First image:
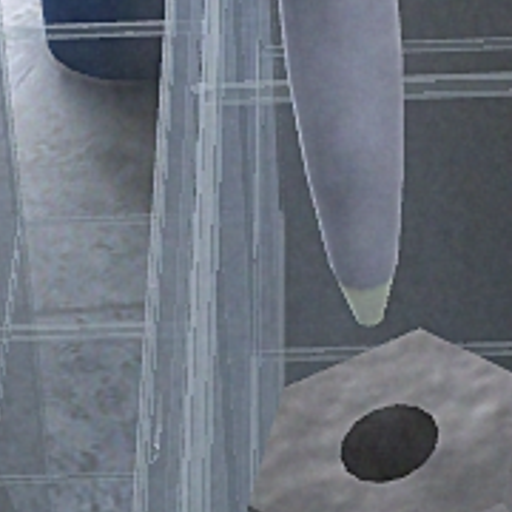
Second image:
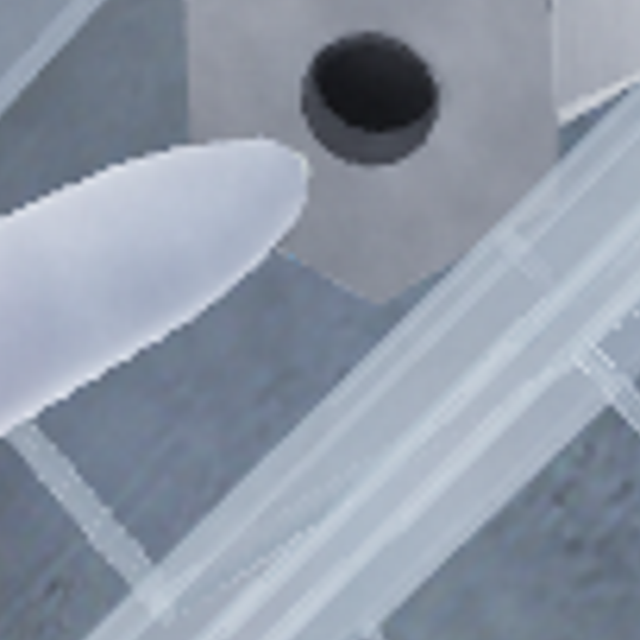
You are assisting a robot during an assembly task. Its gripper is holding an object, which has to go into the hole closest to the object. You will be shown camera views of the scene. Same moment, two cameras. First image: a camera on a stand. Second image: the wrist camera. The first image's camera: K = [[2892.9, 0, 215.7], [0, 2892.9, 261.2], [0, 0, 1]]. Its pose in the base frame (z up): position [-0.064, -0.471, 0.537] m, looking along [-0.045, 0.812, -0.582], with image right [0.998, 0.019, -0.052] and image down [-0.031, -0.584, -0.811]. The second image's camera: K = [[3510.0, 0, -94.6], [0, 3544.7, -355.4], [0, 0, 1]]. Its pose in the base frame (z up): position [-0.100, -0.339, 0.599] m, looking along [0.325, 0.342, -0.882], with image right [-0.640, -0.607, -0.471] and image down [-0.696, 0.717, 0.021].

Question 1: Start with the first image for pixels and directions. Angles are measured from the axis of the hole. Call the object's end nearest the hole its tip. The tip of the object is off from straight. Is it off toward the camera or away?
toward
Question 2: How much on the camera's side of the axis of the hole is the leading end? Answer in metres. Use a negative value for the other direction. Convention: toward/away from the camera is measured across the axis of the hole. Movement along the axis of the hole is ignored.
-0.004
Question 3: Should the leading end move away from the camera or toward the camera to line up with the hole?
Toward
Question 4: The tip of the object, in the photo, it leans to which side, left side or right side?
left
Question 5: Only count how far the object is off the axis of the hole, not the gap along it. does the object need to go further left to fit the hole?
yes
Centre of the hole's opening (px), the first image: (389, 443)
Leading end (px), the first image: (369, 317)
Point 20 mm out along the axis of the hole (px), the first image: (329, 308)
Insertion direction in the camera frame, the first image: [0.32, 0.68, 0.66]
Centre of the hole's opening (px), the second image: (369, 99)
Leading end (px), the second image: (291, 169)
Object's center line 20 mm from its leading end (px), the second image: (197, 217)
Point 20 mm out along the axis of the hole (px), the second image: (352, 167)
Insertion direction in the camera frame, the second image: [0.19, -0.10, 0.98]
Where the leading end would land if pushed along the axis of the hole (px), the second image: (305, 125)
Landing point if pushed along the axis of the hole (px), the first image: (406, 403)
